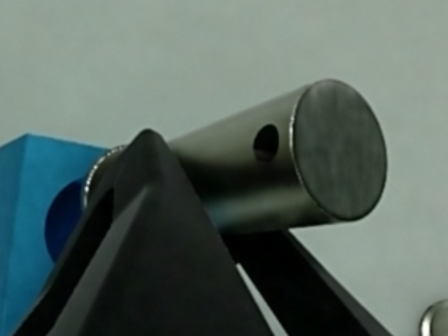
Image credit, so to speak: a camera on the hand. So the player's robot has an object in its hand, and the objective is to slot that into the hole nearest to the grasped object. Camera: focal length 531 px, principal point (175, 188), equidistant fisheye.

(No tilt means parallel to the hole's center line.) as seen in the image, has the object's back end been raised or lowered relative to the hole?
it's been raised.
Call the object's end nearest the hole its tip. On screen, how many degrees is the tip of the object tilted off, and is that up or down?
7.2°, down
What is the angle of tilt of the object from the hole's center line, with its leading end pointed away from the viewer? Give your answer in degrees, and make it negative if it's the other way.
-1.4
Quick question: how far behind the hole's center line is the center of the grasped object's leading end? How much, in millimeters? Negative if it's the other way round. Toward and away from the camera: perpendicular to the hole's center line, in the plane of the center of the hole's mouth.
3
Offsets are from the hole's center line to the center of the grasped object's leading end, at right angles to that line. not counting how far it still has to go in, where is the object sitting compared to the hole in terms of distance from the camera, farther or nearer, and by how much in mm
farther, 3 mm
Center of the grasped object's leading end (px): (132, 201)
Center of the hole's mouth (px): (98, 230)
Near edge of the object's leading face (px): (79, 194)
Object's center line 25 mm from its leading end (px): (189, 187)
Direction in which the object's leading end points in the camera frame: [-0.50, 0.13, 0.85]
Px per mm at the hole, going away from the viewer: 3.7
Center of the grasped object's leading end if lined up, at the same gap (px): (118, 234)
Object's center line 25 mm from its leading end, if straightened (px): (185, 203)
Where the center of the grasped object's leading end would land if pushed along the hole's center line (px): (110, 200)
